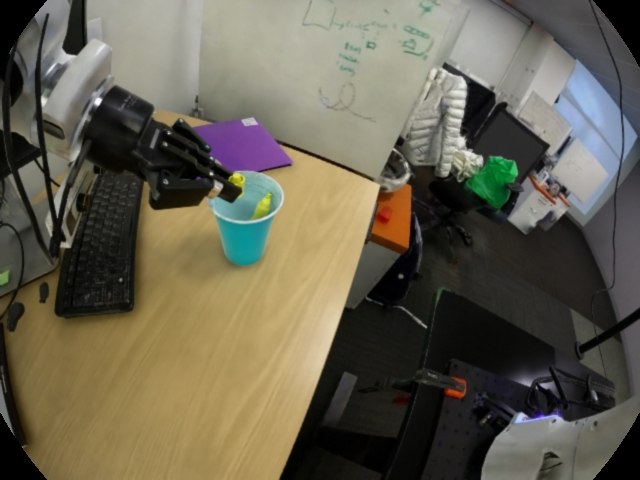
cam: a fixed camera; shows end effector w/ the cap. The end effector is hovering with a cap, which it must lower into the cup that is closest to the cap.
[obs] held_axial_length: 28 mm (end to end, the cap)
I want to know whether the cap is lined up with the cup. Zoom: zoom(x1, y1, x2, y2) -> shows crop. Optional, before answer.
zoom(180, 100, 360, 280)
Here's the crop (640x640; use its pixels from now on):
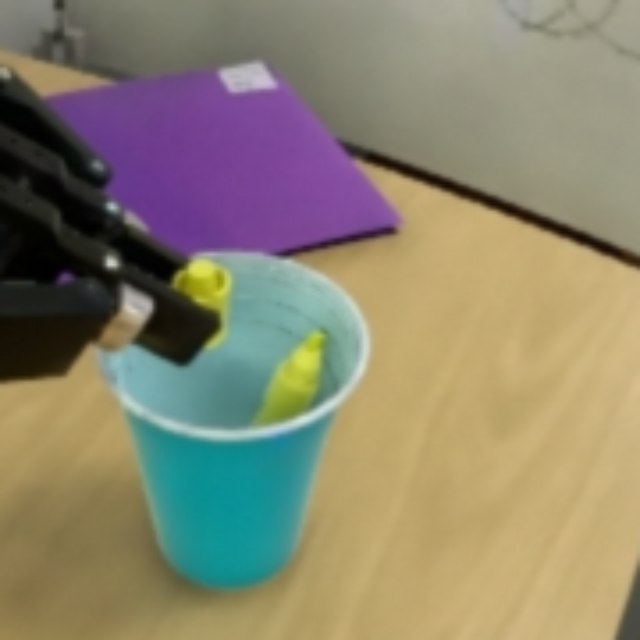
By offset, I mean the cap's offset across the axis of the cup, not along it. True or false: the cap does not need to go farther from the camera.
False
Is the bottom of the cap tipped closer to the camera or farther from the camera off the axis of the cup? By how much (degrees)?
0°
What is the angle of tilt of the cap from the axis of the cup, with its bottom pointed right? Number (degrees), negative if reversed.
3
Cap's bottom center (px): (204, 333)
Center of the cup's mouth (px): (232, 331)
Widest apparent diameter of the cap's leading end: 44 px
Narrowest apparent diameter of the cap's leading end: 29 px
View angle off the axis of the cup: 48°
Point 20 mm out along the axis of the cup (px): (234, 287)
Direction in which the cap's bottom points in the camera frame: [-0.18, 0.61, 0.77]
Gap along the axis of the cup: 7.4 mm
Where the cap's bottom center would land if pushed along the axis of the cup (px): (204, 349)
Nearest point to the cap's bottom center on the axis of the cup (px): (232, 315)
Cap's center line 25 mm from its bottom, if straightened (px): (205, 274)
